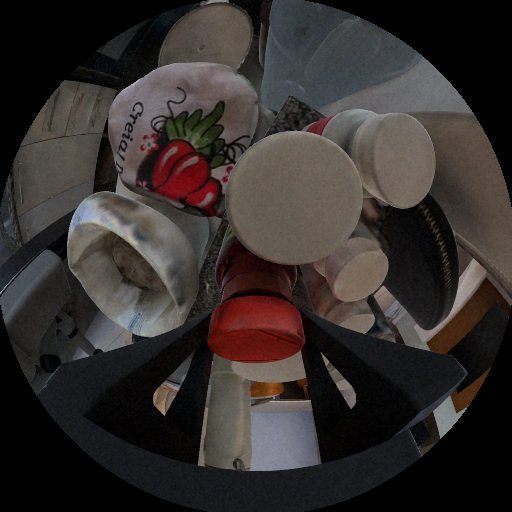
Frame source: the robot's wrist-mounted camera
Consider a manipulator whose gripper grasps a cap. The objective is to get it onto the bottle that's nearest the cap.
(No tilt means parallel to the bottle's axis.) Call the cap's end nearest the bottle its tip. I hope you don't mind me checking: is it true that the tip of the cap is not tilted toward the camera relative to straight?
No
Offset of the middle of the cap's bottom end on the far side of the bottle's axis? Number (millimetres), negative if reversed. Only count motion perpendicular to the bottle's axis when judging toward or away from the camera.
0.0
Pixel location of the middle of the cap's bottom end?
(256, 322)
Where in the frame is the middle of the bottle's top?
(257, 315)
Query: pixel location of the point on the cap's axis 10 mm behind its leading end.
(256, 339)
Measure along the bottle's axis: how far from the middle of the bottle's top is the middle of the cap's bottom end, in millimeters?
4.6 mm
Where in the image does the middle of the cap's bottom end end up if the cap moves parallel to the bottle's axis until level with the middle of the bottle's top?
(255, 315)
